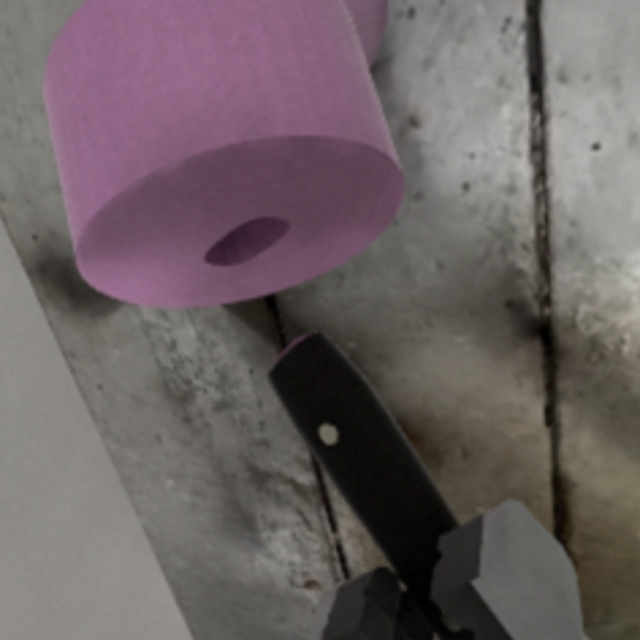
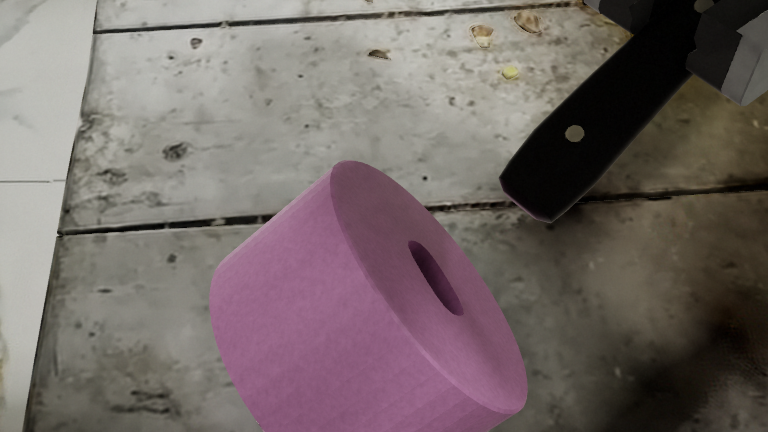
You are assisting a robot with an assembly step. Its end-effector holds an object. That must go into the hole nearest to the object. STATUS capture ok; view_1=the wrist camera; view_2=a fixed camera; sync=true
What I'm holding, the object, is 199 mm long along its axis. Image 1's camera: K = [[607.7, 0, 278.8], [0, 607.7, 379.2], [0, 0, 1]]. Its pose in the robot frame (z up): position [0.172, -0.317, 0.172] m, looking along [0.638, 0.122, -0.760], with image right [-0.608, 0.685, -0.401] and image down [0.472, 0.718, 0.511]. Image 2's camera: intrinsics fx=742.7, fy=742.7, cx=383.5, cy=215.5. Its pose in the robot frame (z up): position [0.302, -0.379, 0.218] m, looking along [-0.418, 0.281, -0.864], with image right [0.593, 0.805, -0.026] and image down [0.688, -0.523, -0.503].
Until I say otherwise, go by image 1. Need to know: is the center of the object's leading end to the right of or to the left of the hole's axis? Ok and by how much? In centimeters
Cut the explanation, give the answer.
Right, 0.4 cm
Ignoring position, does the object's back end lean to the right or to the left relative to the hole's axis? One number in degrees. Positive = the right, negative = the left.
+17
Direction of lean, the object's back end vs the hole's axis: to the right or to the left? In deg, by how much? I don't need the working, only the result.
Right, 17°
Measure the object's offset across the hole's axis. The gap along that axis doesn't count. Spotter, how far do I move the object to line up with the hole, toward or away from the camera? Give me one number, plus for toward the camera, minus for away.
-1 mm
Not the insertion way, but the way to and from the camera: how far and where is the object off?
1 mm too close to the camera
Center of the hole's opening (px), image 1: [246, 243]
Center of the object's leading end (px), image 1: [292, 346]
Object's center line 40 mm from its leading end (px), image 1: [401, 515]
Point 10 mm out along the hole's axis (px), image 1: [257, 285]
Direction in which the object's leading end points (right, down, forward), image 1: [-0.53, -0.83, 0.19]
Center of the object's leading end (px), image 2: [516, 204]
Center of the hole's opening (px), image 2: [435, 277]
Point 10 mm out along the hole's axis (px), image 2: [469, 252]
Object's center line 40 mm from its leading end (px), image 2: [642, 80]
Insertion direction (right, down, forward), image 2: [-0.75, 0.59, 0.31]
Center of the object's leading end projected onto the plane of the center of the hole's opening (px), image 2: [432, 266]
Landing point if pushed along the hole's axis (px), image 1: [262, 237]
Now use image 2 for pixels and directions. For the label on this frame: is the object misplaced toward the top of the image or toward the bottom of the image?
Top
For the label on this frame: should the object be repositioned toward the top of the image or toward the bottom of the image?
Bottom
